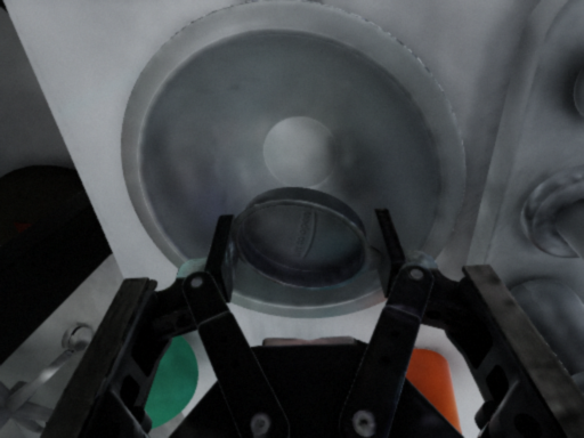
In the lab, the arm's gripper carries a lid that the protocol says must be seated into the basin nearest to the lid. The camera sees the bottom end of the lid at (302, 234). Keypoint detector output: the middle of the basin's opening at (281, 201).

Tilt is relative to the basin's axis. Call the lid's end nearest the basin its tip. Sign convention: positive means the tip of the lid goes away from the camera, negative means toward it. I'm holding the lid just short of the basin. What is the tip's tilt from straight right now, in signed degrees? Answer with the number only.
-15.0
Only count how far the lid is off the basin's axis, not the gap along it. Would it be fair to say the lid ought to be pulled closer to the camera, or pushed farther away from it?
pulled
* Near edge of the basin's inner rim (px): (326, 38)
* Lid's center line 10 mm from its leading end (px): (298, 250)
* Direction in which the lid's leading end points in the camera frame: [0.19, -0.72, 0.67]
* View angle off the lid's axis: 50.0°
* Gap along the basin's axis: 9.0 mm
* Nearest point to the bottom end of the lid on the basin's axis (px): (278, 210)
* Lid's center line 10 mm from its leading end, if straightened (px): (299, 246)
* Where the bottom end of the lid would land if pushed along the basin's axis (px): (304, 224)
